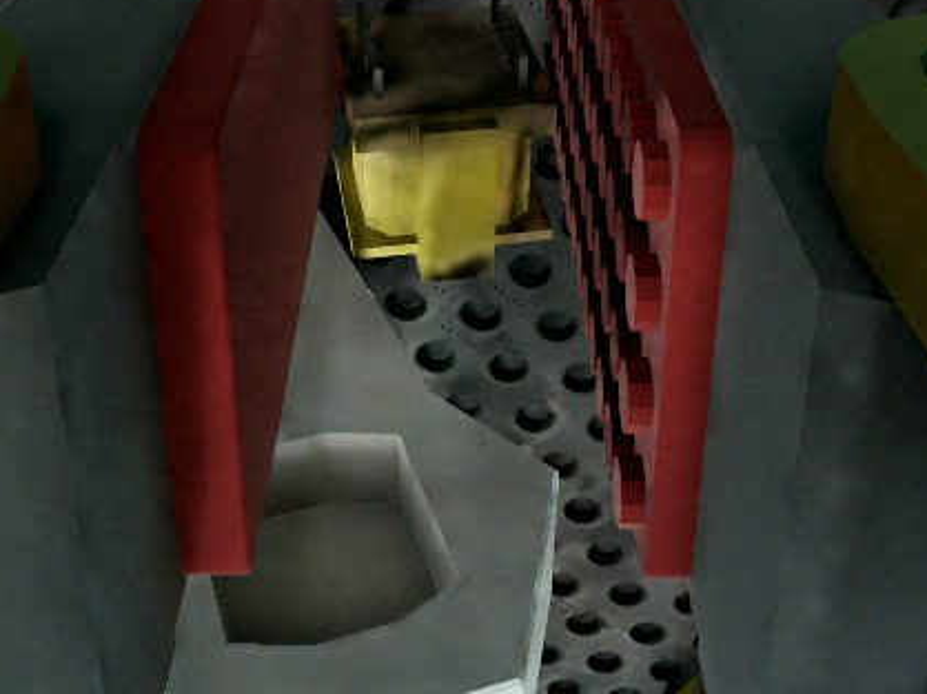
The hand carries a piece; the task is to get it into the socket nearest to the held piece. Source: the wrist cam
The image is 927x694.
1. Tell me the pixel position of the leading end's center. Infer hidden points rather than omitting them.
(438, 210)

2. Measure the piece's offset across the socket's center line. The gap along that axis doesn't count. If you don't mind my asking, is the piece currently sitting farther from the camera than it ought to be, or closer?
farther

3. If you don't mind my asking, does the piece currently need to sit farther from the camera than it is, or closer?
closer

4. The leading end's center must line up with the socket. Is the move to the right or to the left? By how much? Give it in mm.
11.2 mm left

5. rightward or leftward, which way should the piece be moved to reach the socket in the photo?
leftward

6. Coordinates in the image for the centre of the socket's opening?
(319, 530)

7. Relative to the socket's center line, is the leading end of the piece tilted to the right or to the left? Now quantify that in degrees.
0°

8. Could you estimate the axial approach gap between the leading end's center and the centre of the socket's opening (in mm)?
32.5

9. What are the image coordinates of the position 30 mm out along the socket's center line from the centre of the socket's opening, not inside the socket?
(299, 273)

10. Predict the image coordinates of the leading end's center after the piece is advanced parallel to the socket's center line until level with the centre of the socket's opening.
(439, 489)

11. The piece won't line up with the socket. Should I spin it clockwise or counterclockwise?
Spin it 9° counterclockwise.

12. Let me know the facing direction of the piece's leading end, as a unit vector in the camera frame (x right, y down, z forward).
[0.00, 0.83, 0.56]
